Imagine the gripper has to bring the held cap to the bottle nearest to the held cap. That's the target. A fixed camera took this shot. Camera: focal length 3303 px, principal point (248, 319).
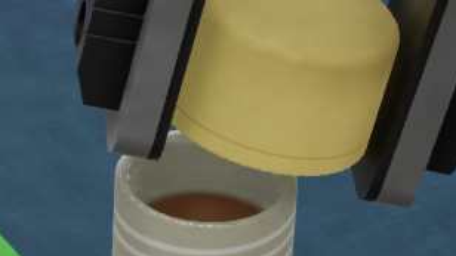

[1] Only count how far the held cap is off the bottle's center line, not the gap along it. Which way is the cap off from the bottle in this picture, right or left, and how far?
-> Right, 7 mm
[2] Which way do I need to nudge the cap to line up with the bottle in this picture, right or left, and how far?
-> Left, 7 mm
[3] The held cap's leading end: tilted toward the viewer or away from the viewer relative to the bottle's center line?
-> Toward
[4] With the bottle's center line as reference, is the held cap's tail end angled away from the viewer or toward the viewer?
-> Away
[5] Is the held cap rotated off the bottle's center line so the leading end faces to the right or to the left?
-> Left
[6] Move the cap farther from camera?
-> No
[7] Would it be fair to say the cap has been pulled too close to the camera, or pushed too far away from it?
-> pushed
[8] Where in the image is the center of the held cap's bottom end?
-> (260, 117)
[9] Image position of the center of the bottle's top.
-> (206, 176)
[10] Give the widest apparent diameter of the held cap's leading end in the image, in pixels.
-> 219
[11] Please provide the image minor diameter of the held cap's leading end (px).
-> 101
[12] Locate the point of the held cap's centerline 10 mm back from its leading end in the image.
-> (280, 56)
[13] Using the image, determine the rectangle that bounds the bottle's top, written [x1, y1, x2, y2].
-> [114, 128, 297, 227]
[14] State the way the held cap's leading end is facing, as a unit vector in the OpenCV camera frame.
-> [-0.26, 0.82, 0.51]
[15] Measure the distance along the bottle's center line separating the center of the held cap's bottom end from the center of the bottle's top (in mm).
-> 8
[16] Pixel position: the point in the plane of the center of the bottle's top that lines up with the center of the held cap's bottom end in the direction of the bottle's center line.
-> (257, 168)
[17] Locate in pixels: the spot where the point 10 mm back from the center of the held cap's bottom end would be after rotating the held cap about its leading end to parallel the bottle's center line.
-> (264, 56)
